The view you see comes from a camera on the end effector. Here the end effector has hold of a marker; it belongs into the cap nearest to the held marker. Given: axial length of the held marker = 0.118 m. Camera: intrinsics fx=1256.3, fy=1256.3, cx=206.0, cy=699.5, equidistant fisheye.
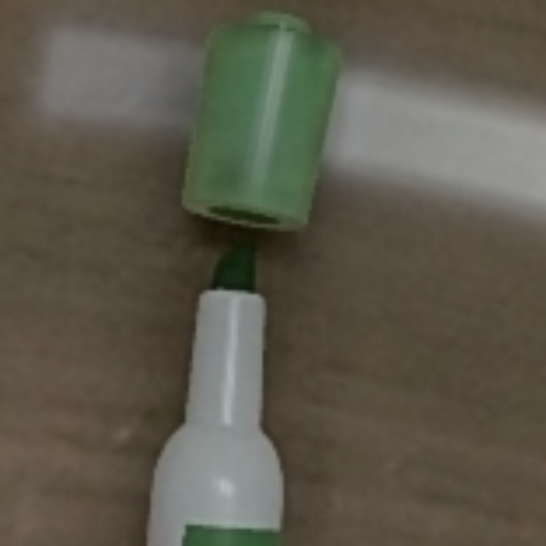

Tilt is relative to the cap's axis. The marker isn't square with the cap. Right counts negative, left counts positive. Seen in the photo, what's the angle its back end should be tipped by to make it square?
6.0°

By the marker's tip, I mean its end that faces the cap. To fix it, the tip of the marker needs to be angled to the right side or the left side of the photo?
It needs to be angled to the right side.
